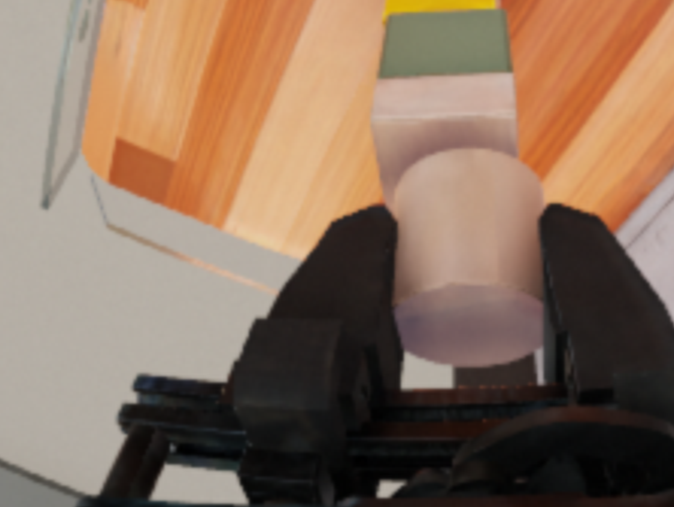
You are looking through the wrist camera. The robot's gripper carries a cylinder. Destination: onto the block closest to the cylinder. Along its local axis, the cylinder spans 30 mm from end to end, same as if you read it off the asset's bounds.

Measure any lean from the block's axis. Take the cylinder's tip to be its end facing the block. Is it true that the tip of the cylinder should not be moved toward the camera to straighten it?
Yes
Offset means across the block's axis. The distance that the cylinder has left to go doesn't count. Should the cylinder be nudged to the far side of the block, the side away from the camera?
Yes
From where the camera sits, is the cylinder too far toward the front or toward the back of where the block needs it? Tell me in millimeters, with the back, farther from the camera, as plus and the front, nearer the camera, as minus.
-3.1 mm
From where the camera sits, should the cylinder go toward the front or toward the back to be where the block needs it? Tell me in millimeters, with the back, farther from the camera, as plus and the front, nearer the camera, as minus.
+3.1 mm
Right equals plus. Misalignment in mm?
4.4 mm
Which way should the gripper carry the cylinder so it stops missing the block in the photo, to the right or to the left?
It should carry it to the left.
